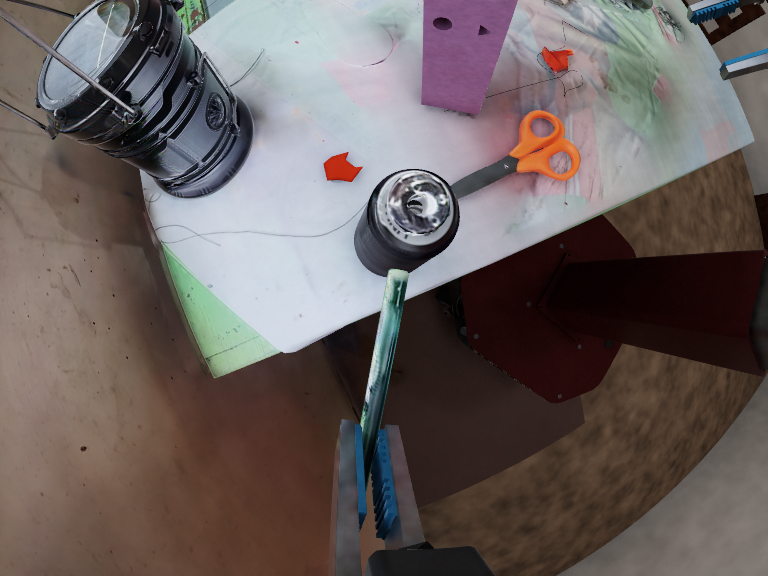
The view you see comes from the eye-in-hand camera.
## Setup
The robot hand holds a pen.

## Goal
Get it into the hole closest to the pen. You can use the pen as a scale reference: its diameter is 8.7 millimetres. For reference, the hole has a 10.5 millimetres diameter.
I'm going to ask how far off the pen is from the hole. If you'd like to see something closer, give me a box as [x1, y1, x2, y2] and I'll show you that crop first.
[170, 0, 630, 460]
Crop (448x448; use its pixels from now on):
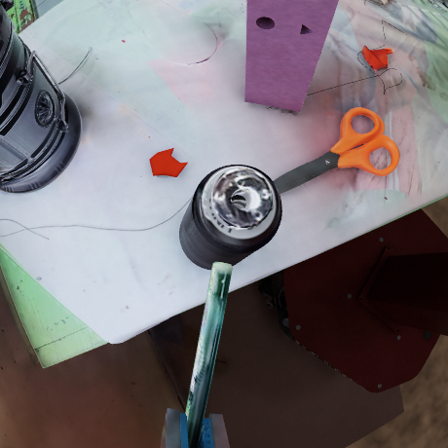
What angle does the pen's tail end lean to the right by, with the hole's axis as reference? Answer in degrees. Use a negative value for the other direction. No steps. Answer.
1
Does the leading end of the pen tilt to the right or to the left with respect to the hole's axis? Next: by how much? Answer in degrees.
1 deg left
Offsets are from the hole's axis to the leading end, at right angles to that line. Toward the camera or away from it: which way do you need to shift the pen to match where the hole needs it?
Away
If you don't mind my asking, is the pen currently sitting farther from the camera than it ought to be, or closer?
closer
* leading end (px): (223, 263)
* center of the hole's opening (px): (265, 23)
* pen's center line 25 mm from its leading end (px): (212, 320)
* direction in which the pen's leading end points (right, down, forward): [0.18, -0.98, -0.01]
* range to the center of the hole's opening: 20.1 cm
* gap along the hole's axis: 137.7 mm
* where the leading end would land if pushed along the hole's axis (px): (267, 20)
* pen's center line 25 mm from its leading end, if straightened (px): (212, 320)
